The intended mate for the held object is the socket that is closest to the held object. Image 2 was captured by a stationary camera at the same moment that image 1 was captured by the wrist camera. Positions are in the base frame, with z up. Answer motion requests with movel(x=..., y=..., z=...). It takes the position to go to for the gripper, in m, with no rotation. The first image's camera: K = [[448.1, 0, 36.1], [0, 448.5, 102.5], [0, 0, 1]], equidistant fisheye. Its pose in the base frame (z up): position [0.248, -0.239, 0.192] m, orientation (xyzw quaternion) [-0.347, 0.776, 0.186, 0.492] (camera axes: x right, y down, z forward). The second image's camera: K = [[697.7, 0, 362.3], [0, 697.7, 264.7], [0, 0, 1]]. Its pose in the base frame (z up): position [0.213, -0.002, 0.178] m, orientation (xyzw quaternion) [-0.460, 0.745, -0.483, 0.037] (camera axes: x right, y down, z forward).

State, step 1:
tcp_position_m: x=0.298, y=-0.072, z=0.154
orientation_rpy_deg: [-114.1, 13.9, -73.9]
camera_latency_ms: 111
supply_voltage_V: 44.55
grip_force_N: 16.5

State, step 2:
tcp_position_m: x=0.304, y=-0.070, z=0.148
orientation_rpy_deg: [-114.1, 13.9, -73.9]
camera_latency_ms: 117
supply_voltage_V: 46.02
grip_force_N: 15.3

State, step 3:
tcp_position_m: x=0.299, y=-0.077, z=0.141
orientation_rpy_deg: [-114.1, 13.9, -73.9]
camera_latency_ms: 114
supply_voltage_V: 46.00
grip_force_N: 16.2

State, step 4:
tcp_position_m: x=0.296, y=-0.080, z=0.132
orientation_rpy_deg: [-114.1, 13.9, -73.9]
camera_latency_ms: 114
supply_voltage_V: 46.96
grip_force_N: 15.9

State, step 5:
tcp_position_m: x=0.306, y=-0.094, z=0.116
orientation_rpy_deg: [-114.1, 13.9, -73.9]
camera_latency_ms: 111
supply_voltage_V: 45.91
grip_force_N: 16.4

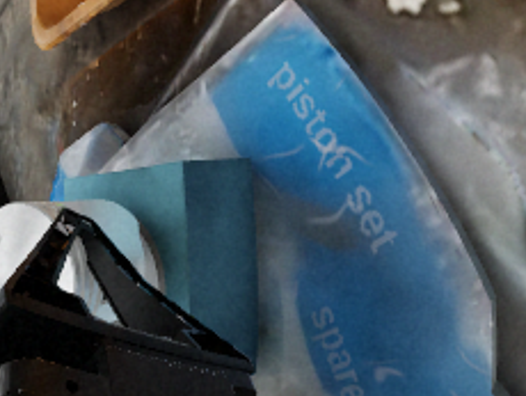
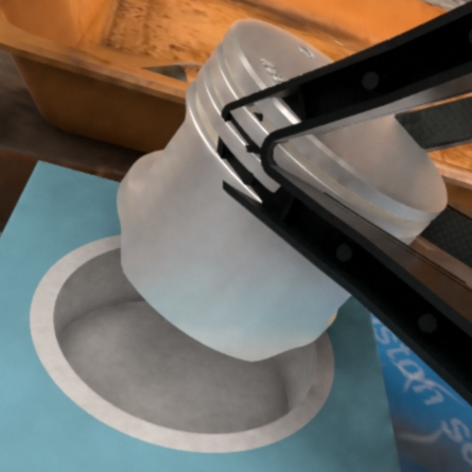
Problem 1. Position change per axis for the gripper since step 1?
x=0.008, y=-0.022, z=-0.038

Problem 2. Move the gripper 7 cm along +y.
movel(x=0.306, y=-0.024, z=0.116)
